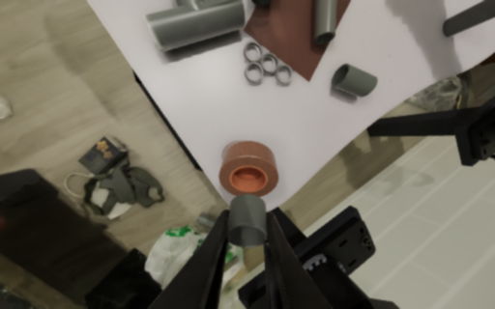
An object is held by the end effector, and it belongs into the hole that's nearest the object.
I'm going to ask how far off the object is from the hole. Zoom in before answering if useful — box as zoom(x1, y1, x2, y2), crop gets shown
zoom(180, 150, 290, 260)
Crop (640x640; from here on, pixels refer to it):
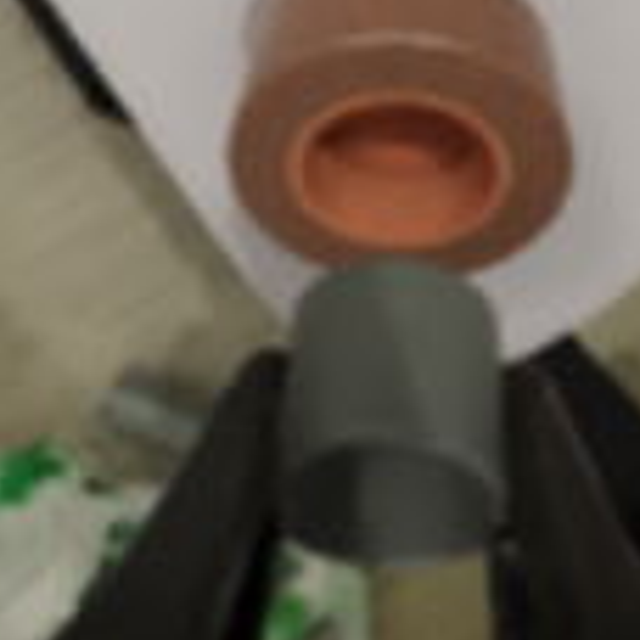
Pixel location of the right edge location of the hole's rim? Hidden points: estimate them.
[498, 180]
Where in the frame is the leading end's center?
[394, 330]
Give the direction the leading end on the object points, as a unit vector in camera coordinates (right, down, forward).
[0.04, -0.53, 0.85]
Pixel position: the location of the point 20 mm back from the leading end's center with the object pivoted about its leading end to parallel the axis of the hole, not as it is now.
[388, 497]
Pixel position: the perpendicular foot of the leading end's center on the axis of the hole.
[393, 330]
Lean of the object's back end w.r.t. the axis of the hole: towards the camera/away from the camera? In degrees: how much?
Towards, 4 degrees
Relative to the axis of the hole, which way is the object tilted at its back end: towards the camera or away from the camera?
Towards
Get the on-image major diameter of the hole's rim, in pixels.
198 px
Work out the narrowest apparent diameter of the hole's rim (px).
139 px
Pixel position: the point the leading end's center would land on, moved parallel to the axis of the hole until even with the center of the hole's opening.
[400, 176]
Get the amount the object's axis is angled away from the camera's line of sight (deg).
52 degrees
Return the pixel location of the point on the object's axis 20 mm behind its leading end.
[387, 489]
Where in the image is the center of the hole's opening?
[399, 176]
